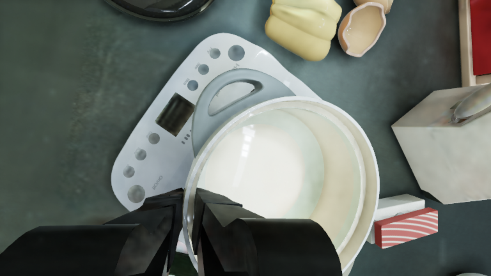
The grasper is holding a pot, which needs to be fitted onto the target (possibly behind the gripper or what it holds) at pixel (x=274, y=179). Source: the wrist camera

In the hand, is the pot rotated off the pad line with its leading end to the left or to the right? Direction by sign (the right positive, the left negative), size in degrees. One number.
-3
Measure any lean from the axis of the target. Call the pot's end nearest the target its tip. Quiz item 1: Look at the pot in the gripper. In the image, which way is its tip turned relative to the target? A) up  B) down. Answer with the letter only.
A
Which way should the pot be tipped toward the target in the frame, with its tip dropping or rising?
dropping
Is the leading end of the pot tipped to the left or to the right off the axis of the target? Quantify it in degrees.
3 degrees left
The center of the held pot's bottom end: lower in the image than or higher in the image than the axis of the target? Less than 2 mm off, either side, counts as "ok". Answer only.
higher
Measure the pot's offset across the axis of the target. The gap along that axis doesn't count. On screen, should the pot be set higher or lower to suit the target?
lower
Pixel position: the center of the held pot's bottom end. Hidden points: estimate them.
(257, 176)
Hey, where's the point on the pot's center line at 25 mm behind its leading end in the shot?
(271, 186)
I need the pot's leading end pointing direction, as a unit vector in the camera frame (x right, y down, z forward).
[-0.30, -0.11, 0.95]
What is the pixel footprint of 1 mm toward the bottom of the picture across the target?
1.2
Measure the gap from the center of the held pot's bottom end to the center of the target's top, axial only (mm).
4.2
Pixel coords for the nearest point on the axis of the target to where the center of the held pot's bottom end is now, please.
(276, 181)
